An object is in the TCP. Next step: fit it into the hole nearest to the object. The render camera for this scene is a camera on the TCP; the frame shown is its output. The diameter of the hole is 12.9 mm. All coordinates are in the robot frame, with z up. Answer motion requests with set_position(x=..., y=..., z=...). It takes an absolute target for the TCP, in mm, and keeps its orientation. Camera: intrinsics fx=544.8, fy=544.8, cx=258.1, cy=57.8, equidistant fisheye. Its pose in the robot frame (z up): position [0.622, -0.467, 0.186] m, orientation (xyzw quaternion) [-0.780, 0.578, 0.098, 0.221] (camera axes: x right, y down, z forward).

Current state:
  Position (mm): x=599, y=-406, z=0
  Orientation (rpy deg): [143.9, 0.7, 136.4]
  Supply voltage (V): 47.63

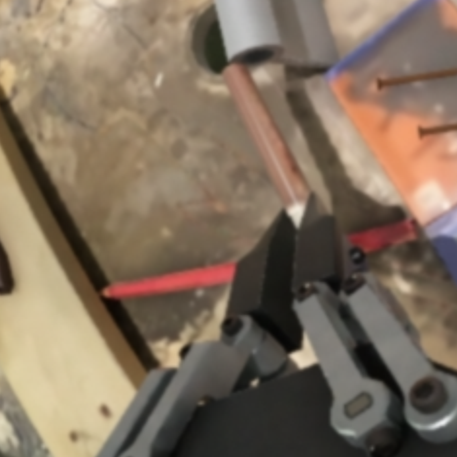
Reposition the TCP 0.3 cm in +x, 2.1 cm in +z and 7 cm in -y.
set_position(x=602, y=-476, z=21)
